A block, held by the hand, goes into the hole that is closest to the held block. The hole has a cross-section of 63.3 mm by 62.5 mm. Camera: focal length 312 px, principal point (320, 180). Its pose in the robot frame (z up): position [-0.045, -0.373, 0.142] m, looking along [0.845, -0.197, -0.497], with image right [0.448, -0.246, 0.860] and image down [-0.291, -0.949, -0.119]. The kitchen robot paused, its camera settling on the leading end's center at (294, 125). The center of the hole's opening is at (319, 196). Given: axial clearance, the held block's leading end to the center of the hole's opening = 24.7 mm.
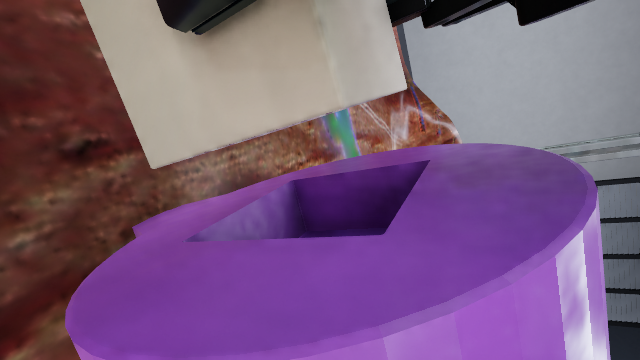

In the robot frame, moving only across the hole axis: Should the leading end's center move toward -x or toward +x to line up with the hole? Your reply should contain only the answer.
+x
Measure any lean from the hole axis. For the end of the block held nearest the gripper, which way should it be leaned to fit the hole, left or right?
right
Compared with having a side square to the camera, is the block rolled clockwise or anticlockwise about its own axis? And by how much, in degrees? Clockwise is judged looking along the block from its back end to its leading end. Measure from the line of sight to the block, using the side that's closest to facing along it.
Clockwise, 32 degrees
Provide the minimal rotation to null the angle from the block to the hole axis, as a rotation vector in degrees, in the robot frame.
[3, 0, -1]
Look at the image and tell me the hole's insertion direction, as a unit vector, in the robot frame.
[0.00, -1.00, 0.00]
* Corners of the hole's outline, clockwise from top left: (181, 242), (292, 180), (430, 159), (383, 235)
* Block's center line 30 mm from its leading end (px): (261, 24)
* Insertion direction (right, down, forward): [0.25, 0.95, 0.20]
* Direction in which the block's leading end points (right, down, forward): [0.30, 0.94, 0.18]
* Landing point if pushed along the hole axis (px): (314, 200)
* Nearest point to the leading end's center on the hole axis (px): (300, 123)
